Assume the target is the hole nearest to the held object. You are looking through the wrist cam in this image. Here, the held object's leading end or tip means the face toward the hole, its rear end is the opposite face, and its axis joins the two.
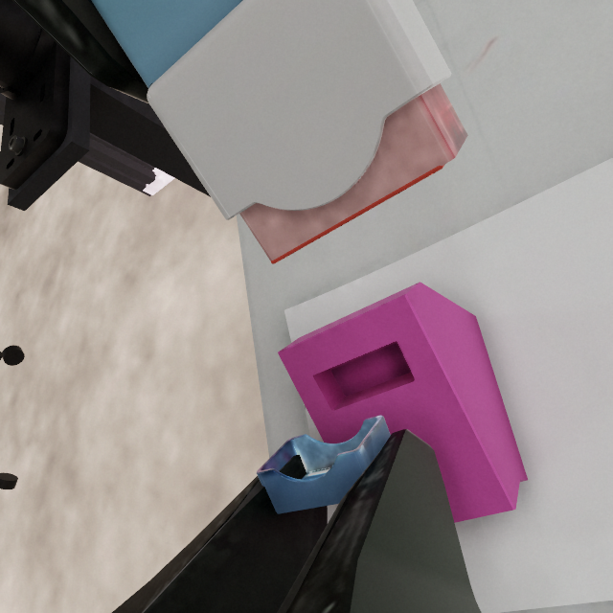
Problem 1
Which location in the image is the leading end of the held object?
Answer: (343, 446)
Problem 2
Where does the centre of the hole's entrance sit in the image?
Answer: (362, 377)
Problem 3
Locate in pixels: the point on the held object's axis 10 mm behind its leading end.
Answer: (324, 470)
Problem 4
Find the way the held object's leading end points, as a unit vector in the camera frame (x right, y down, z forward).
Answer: [0.42, -0.24, 0.88]
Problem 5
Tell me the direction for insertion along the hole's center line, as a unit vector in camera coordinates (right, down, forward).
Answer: [0.42, -0.24, 0.88]
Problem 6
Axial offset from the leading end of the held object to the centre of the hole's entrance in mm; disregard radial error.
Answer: 21 mm
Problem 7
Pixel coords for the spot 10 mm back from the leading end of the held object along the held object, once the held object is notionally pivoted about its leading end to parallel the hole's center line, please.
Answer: (324, 470)
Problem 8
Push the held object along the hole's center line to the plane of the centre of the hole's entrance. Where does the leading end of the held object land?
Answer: (375, 405)
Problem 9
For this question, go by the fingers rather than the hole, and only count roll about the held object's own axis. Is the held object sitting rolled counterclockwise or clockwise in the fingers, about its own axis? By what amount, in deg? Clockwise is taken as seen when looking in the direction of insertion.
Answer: 0°
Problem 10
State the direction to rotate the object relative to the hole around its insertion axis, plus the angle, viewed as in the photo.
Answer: counterclockwise, 4°
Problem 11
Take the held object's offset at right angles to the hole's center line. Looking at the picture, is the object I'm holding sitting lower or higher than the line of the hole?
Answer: lower
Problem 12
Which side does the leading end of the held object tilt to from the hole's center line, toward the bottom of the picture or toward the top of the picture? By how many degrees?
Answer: 0°
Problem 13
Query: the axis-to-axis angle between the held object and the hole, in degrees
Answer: 0°
